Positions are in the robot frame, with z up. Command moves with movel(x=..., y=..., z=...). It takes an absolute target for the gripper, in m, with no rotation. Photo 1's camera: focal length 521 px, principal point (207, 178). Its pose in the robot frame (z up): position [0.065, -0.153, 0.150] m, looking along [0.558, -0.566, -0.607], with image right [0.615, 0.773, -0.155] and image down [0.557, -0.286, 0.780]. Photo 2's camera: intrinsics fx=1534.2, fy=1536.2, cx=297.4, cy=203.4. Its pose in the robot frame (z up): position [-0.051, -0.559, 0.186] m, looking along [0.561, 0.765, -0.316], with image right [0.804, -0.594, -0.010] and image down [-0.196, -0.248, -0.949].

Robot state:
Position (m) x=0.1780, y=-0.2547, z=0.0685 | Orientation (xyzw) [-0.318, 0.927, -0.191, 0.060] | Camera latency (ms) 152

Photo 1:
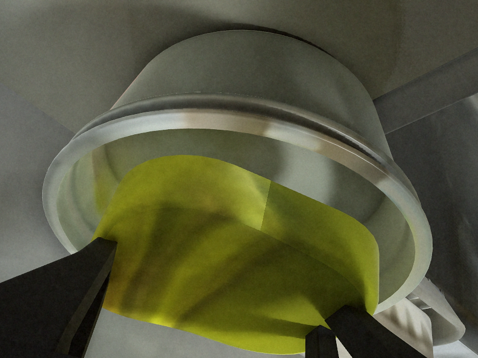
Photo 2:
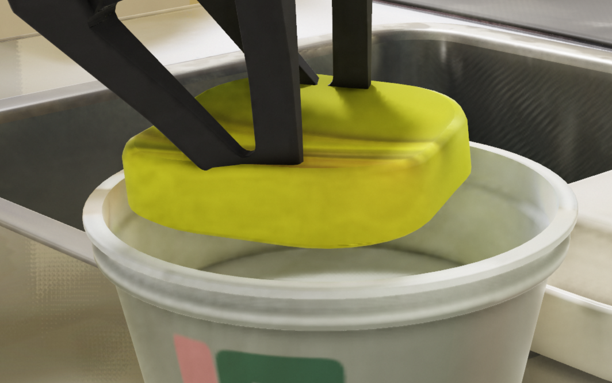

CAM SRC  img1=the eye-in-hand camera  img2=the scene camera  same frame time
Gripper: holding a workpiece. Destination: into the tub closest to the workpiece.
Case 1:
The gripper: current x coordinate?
0.1780 m
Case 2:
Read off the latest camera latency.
152 ms
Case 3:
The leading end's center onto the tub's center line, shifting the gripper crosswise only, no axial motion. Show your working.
Now at x=0.1780, y=-0.2547, z=0.0685
Move by x=0.0051, y=-0.0035, z=0.0000
x: 0.1780 + 0.0051 = 0.1831
y: -0.2547 - 0.0035 = -0.2582
z: 0.0685 + 0.0000 = 0.0685
Final answer: movel(x=0.1831, y=-0.2582, z=0.0685)
